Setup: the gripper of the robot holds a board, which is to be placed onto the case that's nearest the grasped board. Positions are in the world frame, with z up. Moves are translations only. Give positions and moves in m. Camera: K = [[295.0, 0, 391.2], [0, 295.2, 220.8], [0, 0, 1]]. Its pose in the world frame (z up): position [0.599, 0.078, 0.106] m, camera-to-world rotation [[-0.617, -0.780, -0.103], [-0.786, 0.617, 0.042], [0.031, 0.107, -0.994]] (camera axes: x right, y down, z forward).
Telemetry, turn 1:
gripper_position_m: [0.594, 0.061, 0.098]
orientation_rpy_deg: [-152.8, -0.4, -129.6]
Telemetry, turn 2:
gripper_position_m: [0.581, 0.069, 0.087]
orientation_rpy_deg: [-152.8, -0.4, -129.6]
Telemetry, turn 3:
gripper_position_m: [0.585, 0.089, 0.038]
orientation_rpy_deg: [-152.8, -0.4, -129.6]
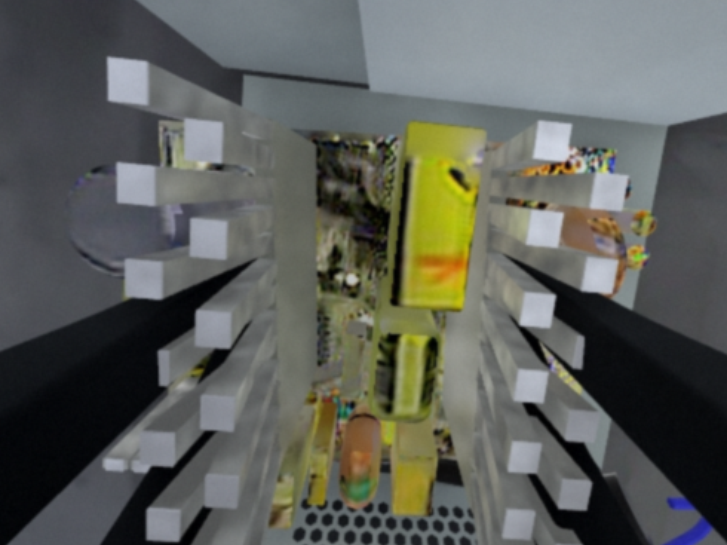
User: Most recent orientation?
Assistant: [-152.8, -0.4, -129.6]
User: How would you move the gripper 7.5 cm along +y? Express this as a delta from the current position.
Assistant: [0.000, 0.075, 0.000]
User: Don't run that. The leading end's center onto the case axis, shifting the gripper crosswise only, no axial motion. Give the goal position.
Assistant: [0.572, 0.075, 0.038]
